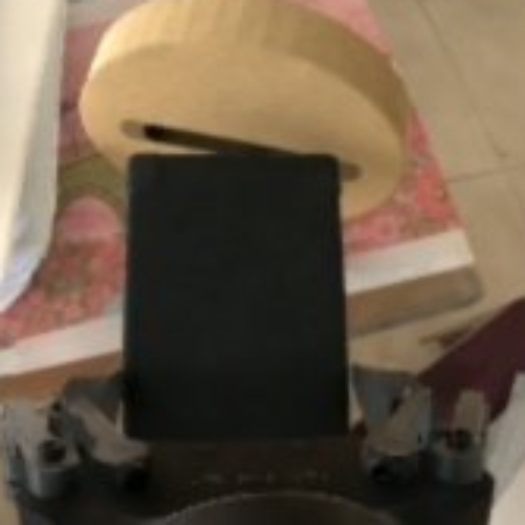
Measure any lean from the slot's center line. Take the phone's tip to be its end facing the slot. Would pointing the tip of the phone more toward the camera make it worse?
Yes
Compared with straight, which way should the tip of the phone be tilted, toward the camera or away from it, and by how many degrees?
Away from the camera, 3°
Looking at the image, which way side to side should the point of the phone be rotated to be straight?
Right
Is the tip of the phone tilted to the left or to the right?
The tip is tilted to the left.
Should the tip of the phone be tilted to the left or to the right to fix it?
The tip should be tilted to the right.
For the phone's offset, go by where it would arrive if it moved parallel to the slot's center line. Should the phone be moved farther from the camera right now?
Yes
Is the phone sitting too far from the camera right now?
No
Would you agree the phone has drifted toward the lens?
Yes
